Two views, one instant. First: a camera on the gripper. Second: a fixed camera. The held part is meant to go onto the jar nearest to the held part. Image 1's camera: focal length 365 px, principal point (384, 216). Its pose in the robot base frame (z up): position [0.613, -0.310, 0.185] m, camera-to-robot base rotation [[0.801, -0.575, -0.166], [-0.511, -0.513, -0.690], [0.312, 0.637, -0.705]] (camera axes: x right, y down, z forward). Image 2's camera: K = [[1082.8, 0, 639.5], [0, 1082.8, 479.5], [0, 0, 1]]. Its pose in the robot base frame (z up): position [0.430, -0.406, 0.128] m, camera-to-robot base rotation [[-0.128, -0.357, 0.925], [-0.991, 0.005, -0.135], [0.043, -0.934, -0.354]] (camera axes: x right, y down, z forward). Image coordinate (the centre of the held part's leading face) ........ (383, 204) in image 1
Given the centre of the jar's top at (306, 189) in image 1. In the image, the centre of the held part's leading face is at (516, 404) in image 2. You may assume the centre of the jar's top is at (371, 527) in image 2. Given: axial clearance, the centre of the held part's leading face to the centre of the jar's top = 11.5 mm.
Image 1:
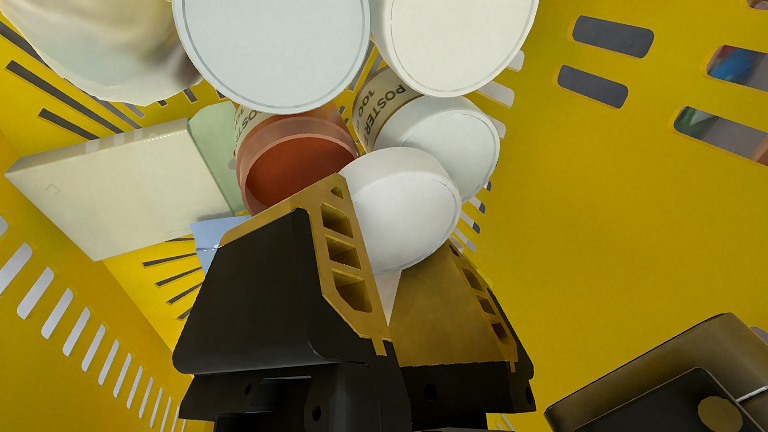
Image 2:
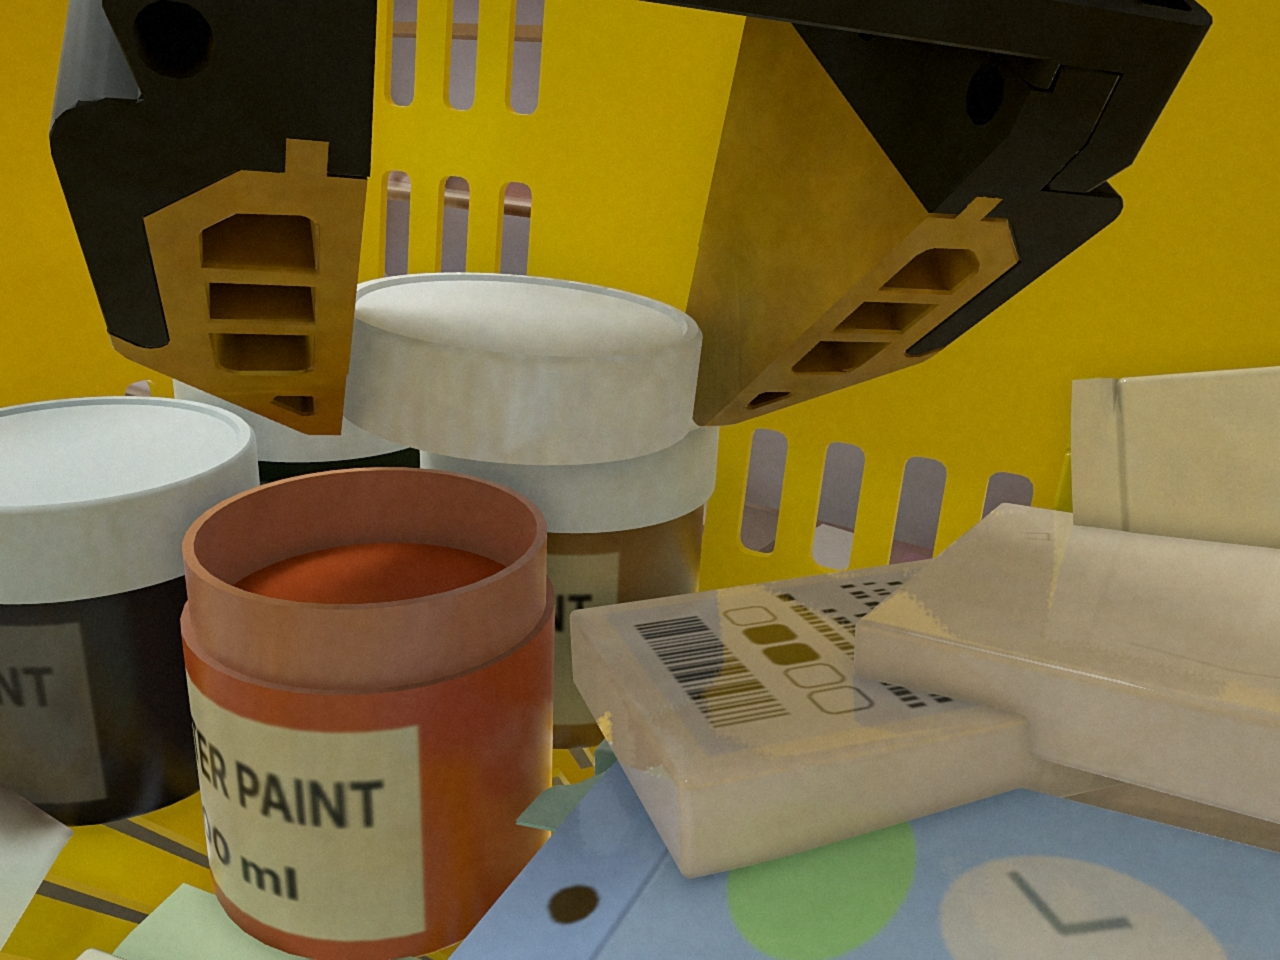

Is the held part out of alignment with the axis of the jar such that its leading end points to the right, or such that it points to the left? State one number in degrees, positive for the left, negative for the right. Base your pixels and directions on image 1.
1

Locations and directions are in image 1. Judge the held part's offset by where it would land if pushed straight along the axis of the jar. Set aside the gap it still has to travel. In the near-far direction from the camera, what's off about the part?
It's too far from the camera.

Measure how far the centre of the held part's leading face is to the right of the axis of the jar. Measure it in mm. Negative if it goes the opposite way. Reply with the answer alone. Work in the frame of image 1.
26.3

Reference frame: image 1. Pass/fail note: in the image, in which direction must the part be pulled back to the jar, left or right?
Left

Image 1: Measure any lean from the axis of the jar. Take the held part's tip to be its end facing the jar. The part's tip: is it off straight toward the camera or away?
Toward, by 3°.

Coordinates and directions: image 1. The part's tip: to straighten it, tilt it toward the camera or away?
Away, by 3°.
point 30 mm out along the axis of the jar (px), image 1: (321, 241)
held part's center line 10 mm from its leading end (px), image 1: (392, 221)
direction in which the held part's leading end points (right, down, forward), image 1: [-0.33, -0.67, 0.66]
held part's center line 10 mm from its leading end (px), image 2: (520, 341)
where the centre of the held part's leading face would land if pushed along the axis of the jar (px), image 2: (516, 474)
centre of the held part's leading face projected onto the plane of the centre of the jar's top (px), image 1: (375, 187)

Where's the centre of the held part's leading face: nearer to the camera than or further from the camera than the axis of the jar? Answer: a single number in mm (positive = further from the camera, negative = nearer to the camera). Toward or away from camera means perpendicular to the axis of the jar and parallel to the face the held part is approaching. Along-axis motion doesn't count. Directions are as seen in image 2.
19.7
